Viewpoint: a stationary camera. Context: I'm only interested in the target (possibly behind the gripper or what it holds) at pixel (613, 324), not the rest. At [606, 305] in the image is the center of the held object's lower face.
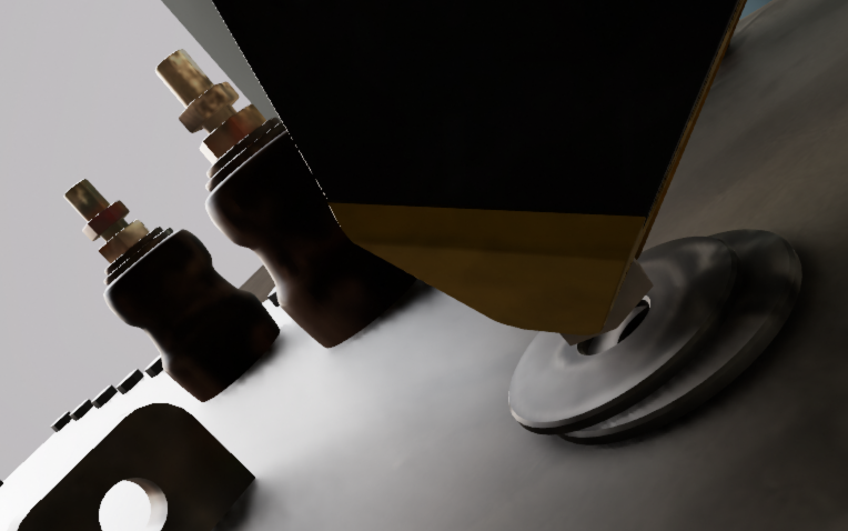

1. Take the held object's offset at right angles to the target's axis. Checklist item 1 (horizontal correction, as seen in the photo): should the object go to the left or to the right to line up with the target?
Left

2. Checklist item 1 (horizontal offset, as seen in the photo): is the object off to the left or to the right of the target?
Right

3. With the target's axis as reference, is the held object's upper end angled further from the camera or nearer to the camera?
nearer

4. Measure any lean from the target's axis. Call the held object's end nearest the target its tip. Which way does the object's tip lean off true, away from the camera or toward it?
Away

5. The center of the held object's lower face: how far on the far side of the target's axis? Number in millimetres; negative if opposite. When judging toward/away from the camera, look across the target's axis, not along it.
-4.7

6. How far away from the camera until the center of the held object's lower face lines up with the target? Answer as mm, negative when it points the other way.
+4.7

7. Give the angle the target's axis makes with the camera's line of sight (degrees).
66.5

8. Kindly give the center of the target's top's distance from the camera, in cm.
13.5 cm

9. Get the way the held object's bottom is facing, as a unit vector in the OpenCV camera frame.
[0.64, 0.72, 0.26]

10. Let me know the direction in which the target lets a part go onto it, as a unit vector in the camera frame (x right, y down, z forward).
[0.63, 0.74, 0.24]

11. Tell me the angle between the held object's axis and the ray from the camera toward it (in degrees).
66.2

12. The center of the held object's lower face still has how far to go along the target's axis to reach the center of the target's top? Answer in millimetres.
5.2 mm

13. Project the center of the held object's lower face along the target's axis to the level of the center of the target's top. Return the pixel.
[626, 329]
